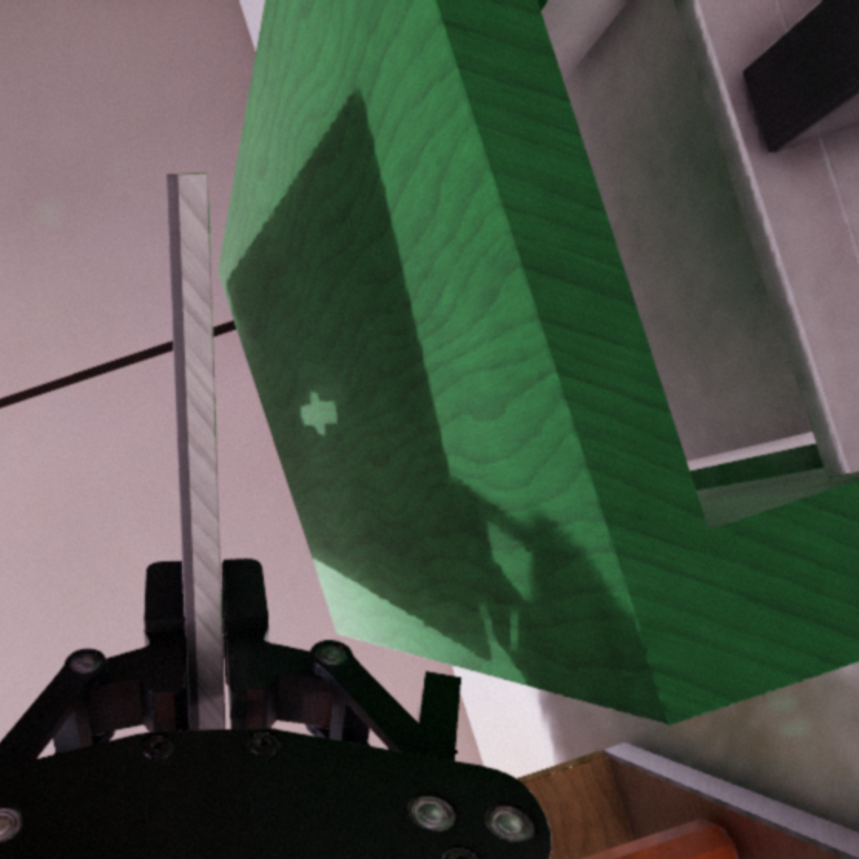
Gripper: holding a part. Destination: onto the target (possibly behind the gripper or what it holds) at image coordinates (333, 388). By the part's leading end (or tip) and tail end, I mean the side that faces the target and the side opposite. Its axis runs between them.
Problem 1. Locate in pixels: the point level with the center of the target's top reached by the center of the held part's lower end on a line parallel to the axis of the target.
(326, 429)
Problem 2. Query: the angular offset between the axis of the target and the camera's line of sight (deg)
75°
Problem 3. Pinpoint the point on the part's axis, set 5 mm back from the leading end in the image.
(191, 469)
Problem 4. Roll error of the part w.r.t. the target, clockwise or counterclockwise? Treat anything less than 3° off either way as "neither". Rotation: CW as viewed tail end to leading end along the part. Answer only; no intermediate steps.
clockwise
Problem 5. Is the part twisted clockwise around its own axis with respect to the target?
yes
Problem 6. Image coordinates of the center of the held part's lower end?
(209, 468)
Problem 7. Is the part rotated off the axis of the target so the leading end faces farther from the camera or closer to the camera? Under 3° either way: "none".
closer
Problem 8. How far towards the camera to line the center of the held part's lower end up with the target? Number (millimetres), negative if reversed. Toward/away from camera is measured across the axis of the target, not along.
19.9
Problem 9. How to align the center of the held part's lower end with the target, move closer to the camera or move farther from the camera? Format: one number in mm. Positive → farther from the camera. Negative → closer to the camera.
-19.9
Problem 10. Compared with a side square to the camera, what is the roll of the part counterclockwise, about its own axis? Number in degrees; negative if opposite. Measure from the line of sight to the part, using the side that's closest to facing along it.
-4
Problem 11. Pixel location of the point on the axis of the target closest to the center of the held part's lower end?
(204, 430)
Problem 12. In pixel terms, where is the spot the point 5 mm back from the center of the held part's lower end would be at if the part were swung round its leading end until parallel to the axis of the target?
(192, 474)
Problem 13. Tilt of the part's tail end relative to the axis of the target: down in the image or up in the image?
up
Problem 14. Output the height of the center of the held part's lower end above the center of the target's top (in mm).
34.8 mm
